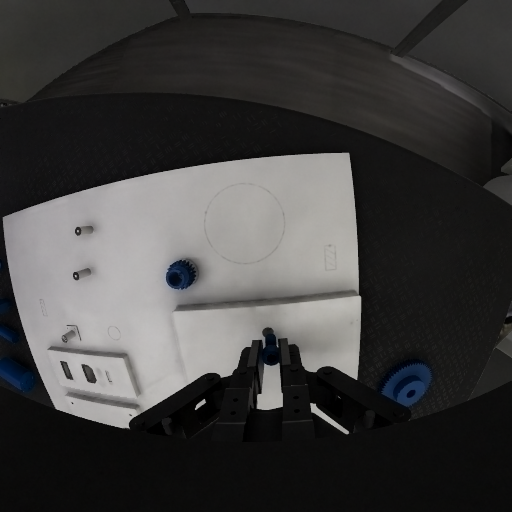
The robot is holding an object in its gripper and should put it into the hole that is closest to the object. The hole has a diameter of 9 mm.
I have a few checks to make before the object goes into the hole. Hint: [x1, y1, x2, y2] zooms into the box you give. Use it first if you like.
[230, 290, 330, 390]
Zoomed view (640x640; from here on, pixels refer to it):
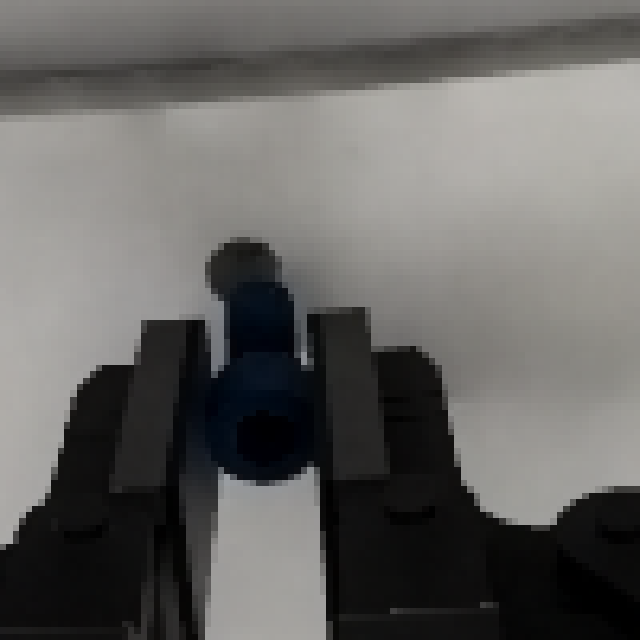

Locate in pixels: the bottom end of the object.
(259, 305)

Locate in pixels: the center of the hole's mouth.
(244, 274)

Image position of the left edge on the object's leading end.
(225, 306)

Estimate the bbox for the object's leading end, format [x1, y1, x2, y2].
[225, 276, 293, 333]

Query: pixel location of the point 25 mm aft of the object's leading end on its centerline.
(263, 420)

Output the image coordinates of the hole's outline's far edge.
(245, 307)

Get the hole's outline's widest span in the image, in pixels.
74 px

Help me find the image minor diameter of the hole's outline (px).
66 px

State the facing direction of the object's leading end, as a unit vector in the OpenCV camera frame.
[0.03, -0.22, 0.97]

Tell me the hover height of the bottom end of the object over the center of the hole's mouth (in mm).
0.5 mm

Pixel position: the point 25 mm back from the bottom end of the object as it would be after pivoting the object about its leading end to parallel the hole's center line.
(262, 405)

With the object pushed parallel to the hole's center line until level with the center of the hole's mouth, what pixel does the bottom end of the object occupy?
(259, 303)

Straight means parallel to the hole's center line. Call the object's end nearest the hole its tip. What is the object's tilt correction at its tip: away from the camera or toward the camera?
The tip needs 4.4° away from the camera.

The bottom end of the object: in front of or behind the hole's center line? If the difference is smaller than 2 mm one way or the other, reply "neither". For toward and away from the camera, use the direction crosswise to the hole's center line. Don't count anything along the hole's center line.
Behind

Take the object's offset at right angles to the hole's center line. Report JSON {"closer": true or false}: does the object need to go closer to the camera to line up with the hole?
{"closer": true}
